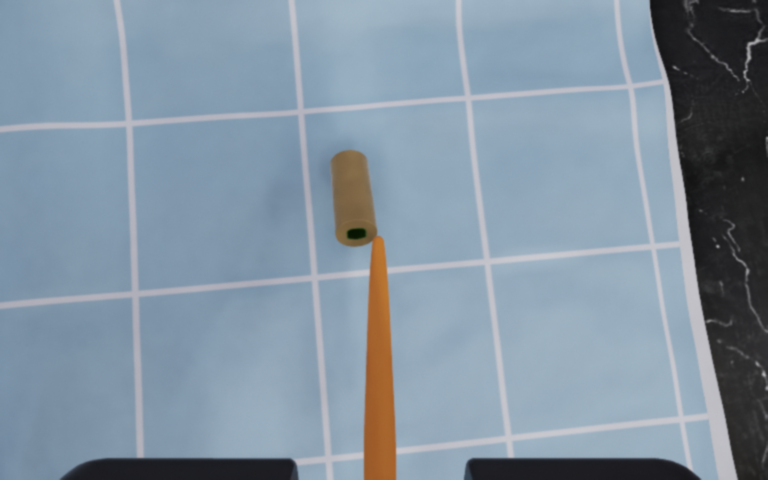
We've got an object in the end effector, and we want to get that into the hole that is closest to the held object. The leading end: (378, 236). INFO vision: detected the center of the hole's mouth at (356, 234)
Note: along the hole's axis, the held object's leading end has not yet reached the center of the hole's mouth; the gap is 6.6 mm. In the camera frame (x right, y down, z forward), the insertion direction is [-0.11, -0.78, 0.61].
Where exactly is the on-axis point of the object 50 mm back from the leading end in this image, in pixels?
(379, 366)
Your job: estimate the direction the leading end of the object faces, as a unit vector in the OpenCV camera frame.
[-0.01, -0.83, 0.56]
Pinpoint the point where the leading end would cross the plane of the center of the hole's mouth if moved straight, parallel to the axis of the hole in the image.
(376, 222)
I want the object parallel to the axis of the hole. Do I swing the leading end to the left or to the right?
Left
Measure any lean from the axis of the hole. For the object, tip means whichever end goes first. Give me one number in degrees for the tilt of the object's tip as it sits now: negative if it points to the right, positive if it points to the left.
-6.0°
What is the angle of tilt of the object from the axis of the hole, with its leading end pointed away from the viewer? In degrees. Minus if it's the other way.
-3.3
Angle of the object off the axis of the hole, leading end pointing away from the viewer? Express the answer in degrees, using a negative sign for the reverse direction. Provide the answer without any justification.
-3.3
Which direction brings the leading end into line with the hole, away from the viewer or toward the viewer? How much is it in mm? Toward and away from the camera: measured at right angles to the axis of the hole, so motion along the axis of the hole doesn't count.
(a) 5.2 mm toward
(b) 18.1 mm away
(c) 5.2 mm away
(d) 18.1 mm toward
c
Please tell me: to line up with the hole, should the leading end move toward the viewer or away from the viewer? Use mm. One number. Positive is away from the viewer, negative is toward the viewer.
5.2
